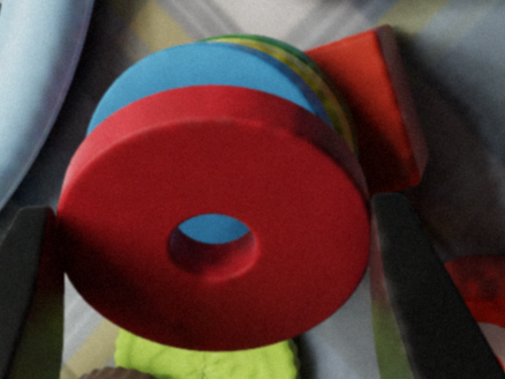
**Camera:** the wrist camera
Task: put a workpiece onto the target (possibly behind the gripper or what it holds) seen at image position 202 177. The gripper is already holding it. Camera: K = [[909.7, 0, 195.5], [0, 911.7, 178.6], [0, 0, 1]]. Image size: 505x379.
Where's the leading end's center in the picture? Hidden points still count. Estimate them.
(214, 211)

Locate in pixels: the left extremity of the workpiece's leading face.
(66, 223)

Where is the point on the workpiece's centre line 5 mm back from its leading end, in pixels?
(213, 234)

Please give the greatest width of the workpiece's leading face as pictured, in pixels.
305 px

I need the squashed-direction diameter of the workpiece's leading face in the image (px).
232 px

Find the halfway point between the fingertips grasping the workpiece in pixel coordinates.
(200, 217)

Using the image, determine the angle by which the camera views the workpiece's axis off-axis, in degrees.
40.8 degrees

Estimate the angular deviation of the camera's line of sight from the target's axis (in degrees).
20.7 degrees

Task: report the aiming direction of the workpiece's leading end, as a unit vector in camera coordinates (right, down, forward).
[0.04, -0.63, 0.78]

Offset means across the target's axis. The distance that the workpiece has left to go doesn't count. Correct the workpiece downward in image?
No

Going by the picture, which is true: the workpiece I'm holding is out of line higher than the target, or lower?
lower

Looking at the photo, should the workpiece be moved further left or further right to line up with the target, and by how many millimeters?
Further left, 7.5 mm

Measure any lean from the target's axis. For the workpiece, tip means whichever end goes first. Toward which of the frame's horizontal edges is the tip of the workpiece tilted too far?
Toward the top edge

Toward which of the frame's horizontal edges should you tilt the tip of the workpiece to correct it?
Toward the bottom edge

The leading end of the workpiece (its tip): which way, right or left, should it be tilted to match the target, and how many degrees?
Right, 13.5°

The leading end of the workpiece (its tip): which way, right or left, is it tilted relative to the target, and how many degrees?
Left, 13.5°

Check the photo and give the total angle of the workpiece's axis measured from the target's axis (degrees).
30.4 degrees
